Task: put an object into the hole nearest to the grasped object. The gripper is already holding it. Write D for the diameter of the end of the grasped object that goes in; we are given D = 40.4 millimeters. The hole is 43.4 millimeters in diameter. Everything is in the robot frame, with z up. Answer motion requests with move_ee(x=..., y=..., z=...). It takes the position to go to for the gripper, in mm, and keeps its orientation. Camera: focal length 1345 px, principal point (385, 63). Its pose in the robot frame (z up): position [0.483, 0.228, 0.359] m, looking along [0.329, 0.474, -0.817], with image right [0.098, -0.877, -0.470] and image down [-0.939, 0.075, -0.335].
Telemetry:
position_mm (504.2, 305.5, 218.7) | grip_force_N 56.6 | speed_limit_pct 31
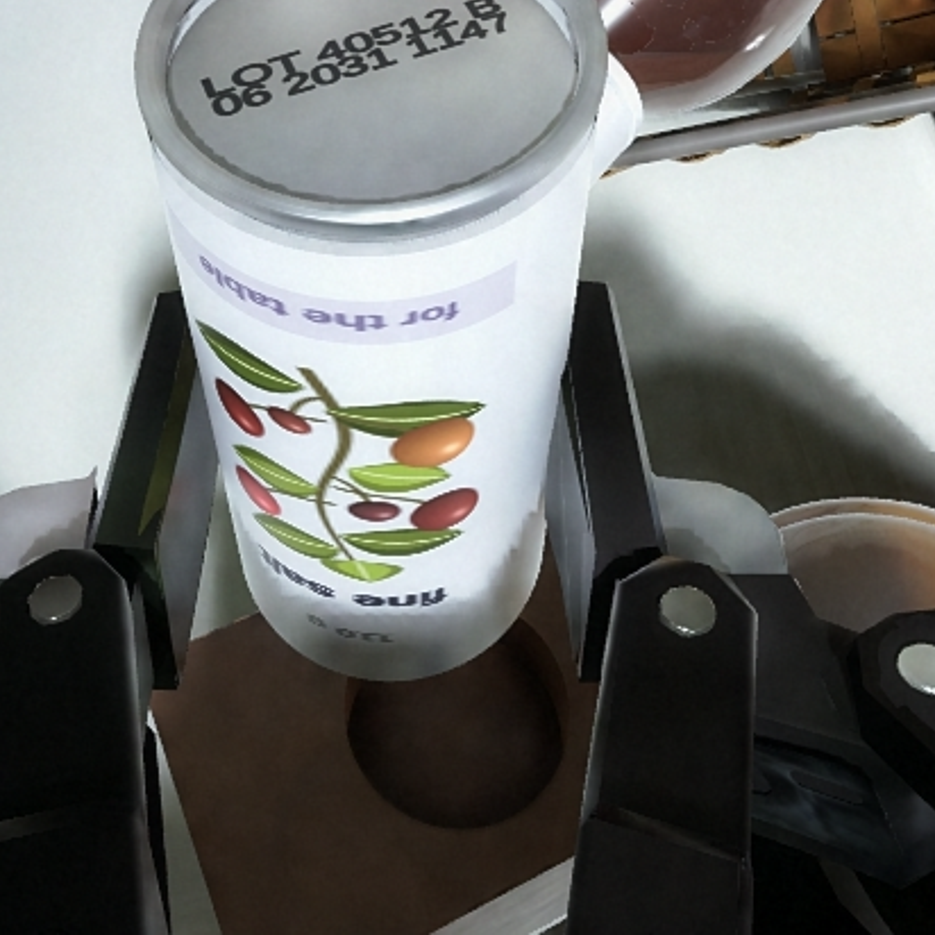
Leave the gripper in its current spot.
move_ee(x=504.2, y=305.5, z=218.7)

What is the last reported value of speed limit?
31%

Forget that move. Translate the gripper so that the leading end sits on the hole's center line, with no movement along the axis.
move_ee(x=517.8, y=298.9, z=208.3)
